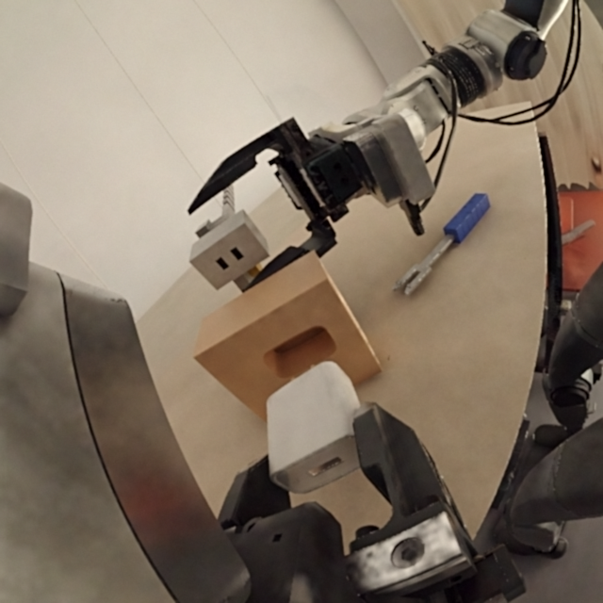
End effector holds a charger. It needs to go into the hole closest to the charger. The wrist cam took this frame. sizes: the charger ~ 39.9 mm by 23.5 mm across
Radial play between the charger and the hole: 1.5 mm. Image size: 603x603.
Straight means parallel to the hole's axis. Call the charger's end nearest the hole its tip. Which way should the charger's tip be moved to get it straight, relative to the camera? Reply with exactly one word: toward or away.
toward
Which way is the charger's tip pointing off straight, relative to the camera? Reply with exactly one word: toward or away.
away
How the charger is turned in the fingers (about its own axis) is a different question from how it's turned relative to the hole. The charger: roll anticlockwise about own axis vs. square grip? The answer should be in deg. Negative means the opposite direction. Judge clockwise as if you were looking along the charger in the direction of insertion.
4
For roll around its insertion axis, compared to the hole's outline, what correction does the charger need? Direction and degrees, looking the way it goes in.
Clockwise 5°
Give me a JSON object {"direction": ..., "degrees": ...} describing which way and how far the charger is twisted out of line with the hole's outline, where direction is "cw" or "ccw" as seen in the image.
{"direction": "ccw", "degrees": 5}
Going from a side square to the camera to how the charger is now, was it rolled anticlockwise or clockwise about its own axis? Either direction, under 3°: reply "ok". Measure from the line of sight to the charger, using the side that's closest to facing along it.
anticlockwise
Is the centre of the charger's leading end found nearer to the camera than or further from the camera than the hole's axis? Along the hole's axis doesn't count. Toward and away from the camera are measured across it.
nearer
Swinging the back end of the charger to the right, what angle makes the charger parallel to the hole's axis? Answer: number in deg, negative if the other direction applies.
1
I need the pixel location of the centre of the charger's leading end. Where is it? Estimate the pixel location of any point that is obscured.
(304, 373)
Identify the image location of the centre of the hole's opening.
(300, 353)
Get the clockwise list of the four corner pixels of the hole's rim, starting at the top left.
(257, 356), (320, 321), (340, 350), (281, 381)
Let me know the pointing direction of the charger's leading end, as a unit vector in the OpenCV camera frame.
[-0.11, -0.39, 0.91]
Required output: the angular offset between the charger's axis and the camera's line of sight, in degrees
38
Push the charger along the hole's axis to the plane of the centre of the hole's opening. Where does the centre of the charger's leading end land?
(299, 347)
